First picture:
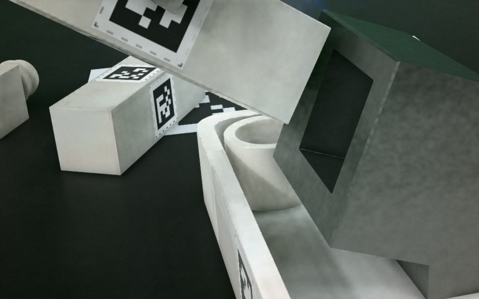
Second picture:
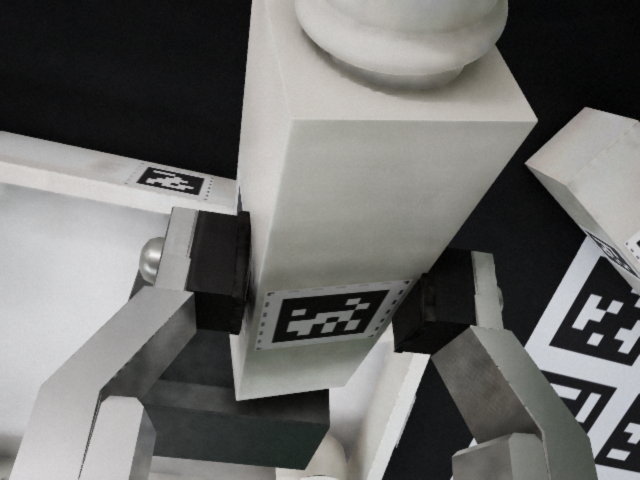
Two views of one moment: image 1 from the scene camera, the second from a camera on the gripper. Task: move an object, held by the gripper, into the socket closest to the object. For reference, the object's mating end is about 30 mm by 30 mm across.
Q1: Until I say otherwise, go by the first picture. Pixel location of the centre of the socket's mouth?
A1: [332, 117]
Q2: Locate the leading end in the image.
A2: [288, 71]
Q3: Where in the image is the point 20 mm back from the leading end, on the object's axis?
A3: [232, 43]
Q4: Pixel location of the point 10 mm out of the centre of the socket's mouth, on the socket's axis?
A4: [300, 110]
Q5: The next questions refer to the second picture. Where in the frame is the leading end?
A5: [283, 341]
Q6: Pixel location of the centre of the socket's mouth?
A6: [208, 334]
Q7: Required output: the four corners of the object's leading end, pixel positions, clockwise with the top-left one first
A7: [225, 298], [324, 290], [345, 386], [235, 401]
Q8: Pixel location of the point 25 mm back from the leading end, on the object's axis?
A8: [297, 301]
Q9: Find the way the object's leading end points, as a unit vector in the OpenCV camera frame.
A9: [-0.19, 0.55, 0.82]
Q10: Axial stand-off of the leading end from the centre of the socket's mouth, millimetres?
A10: 9.5 mm
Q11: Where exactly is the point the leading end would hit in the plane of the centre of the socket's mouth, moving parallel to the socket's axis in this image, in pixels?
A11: [277, 359]
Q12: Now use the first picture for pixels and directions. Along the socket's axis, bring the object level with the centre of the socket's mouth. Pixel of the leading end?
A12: [316, 78]
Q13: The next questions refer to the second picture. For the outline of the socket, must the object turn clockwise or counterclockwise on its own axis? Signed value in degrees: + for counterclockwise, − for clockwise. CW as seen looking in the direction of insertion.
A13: -13
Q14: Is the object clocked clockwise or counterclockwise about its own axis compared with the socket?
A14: Counterclockwise
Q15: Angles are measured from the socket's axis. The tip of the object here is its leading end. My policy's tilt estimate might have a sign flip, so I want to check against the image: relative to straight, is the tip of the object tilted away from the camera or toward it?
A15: The tip is tilted away from the camera.
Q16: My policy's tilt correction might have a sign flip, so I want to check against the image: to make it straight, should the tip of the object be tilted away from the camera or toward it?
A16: The tip should be tilted toward the camera.
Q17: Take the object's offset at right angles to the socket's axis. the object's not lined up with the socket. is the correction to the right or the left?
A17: to the left
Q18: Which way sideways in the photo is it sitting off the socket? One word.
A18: right
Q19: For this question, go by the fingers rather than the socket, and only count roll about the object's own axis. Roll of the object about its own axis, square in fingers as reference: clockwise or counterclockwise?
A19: Counterclockwise
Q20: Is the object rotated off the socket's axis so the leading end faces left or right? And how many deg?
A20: 2 degrees right
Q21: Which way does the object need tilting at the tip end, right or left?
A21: Left
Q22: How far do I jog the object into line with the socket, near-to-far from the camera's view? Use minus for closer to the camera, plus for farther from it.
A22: +2.6 mm
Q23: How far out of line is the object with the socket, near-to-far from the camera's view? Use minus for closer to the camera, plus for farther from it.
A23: -2.6 mm
